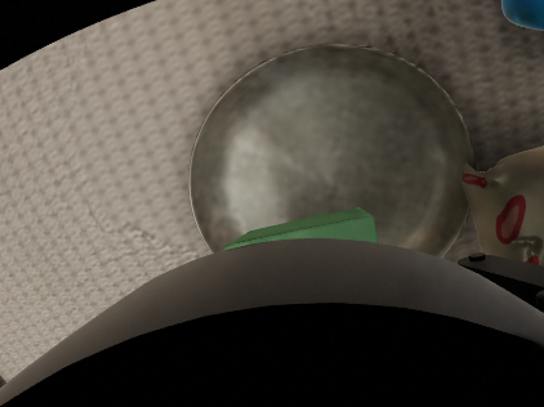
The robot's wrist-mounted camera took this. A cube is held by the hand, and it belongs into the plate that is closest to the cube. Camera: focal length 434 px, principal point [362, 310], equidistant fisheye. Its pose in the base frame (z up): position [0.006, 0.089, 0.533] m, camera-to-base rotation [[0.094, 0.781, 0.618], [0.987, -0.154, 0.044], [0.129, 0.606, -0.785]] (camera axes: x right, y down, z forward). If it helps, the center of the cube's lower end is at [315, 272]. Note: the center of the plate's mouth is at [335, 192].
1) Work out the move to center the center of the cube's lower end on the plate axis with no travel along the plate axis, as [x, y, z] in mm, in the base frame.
[-24.6, 14.4, 0.0]
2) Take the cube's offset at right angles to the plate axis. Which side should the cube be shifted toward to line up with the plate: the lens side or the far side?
the lens side
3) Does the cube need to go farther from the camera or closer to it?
Closer to the camera, by 25 mm.
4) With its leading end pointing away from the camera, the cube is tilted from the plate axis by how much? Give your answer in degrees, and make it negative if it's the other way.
20
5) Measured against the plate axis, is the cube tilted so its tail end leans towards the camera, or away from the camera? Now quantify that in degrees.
towards, 20°
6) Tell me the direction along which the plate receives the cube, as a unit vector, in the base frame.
[0.00, 0.00, -1.00]
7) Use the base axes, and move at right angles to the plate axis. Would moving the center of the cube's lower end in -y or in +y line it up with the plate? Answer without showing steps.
+y
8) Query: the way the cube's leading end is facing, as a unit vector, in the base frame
[0.35, -0.02, -0.94]
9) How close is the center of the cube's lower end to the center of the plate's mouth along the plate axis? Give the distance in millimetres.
28 mm
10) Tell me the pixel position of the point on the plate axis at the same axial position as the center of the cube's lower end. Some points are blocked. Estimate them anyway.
[340, 218]
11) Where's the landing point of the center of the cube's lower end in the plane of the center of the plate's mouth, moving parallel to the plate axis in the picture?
[312, 242]
